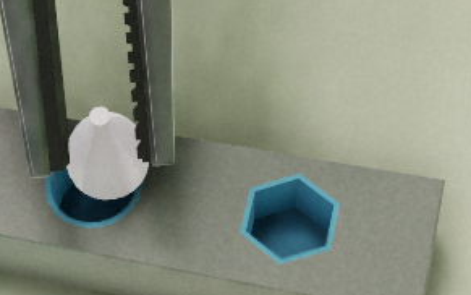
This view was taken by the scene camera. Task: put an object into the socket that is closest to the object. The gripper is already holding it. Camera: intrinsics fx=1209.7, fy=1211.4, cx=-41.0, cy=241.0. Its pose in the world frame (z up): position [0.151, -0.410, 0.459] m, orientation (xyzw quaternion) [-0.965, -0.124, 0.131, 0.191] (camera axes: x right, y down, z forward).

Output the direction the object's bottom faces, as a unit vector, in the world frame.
[-0.04, 0.07, -1.00]
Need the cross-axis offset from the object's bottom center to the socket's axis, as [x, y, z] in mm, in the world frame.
[-2.8, -4.8, 0.0]
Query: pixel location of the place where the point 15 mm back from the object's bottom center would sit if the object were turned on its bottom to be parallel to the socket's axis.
[102, 132]
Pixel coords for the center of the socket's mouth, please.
[93, 183]
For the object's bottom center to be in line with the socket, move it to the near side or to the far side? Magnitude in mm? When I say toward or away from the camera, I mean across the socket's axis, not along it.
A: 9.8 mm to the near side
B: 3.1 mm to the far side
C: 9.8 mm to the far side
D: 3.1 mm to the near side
D
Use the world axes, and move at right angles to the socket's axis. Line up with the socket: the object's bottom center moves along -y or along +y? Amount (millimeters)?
4.8 mm -y
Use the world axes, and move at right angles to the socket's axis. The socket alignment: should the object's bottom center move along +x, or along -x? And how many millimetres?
2.8 mm -x
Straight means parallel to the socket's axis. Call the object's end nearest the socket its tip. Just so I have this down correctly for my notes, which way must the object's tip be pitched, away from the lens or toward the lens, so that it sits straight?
Toward
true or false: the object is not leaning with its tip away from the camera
false
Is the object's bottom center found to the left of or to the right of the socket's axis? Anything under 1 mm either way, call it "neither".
Right
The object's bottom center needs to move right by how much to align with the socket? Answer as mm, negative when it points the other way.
-4.6
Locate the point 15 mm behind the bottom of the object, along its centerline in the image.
[103, 137]
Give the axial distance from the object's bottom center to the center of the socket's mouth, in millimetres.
2.8
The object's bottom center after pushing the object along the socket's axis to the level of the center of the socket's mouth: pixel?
[109, 167]
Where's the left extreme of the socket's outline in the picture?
[50, 192]
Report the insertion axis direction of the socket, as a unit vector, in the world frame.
[0.00, 0.00, -1.00]
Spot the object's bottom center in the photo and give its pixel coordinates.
[108, 162]
